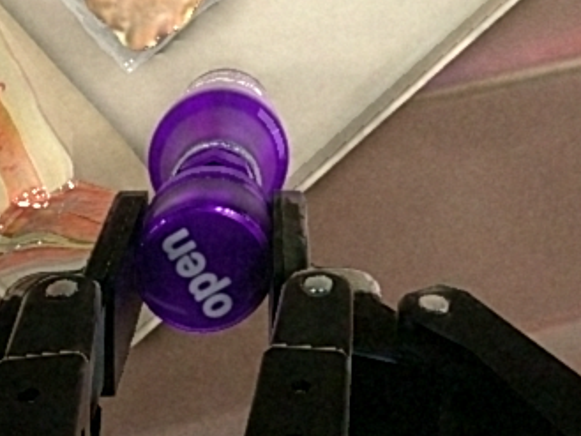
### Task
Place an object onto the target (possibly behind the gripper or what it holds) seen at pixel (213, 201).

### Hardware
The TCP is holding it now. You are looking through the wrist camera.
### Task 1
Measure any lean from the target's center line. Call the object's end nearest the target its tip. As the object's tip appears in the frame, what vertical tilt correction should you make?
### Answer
Tip tilted down

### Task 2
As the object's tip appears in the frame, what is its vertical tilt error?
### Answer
Tip tilted up

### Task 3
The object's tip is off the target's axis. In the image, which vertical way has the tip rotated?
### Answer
Up

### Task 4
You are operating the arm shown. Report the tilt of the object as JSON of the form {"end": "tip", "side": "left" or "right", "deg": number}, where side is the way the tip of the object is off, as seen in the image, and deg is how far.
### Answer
{"end": "tip", "side": "right", "deg": 3}

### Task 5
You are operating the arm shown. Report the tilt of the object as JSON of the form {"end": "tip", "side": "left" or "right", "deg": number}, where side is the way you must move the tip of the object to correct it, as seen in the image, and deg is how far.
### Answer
{"end": "tip", "side": "left", "deg": 3}

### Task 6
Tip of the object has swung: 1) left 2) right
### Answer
2

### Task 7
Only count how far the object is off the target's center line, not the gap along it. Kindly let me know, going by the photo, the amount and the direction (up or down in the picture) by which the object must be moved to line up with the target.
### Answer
Down, 1.7 mm

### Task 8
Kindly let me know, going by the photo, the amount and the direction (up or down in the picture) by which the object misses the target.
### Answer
Up, 1.7 mm
